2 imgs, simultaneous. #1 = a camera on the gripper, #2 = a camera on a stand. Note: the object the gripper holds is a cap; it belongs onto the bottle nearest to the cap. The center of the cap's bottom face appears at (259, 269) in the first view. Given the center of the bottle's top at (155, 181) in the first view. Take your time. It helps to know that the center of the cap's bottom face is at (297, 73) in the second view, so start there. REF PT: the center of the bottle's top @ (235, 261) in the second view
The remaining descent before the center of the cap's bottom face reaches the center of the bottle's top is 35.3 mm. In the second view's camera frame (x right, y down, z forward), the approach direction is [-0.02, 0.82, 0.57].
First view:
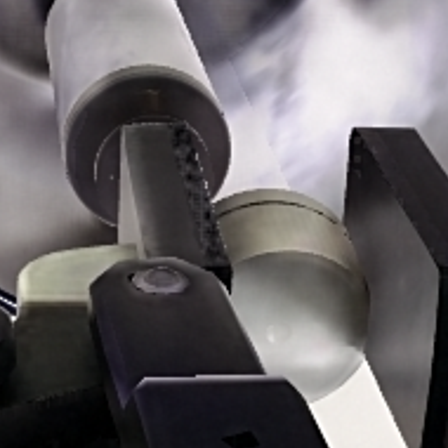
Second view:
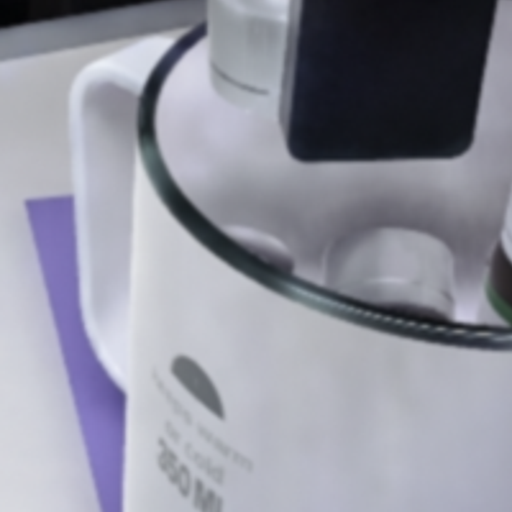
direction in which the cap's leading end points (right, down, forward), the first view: [-0.04, -0.48, 0.87]
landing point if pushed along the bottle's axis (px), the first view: (214, 153)
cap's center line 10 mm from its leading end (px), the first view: (274, 316)
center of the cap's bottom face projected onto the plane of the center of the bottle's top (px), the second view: (273, 297)
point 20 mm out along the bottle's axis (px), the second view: (245, 141)
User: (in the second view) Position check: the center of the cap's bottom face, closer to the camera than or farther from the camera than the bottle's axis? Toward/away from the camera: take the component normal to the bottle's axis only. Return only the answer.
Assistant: closer
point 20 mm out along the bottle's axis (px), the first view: (173, 244)
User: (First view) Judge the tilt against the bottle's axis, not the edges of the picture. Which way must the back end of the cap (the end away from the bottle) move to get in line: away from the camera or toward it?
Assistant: Toward it
